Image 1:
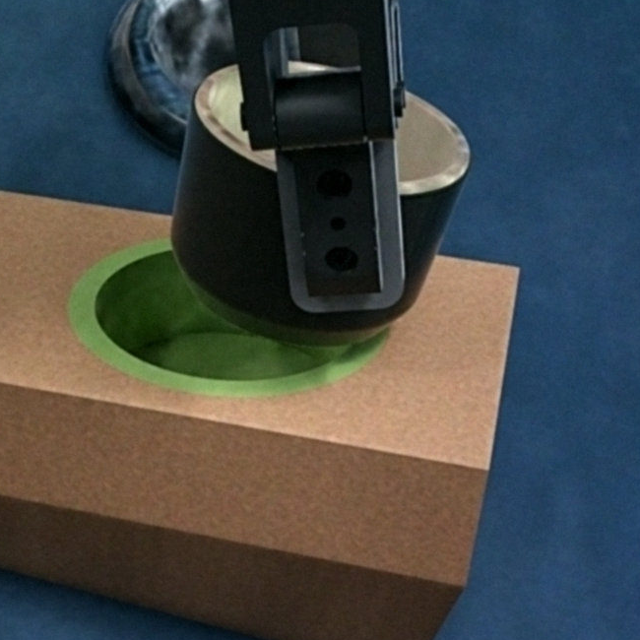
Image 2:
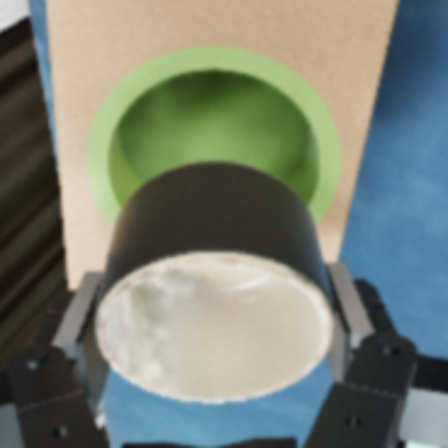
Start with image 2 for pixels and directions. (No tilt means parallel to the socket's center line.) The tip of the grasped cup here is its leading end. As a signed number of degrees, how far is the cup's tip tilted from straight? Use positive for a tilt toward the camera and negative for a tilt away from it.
+9°

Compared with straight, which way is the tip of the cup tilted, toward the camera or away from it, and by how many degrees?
Toward the camera, 9°

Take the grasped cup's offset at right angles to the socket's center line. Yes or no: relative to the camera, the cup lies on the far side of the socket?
Yes
